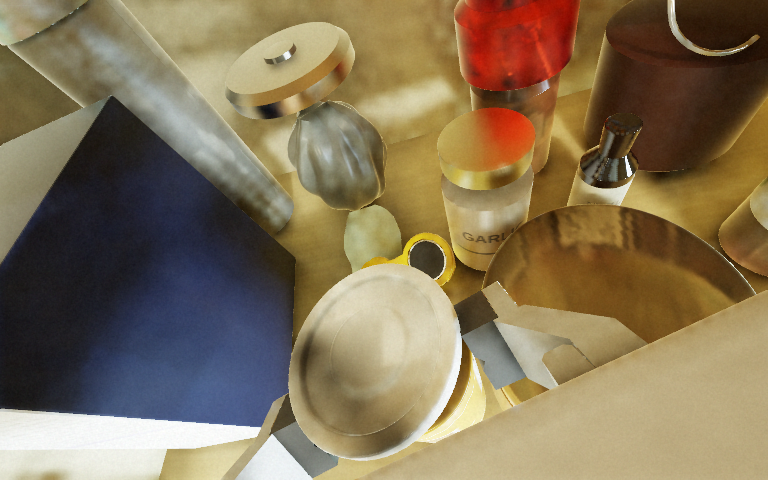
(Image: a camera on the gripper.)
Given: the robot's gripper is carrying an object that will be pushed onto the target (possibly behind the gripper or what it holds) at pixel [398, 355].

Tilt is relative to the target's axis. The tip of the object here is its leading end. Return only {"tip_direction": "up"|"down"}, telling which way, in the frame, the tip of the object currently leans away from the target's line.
{"tip_direction": "down"}
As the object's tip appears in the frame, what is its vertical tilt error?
Tip tilted down
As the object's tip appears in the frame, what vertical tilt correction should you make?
Tip tilted up
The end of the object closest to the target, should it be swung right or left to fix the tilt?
It should be swung left.
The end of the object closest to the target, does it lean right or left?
It leans right.
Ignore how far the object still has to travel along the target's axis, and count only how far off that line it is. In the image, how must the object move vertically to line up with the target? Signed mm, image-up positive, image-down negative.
+4 mm
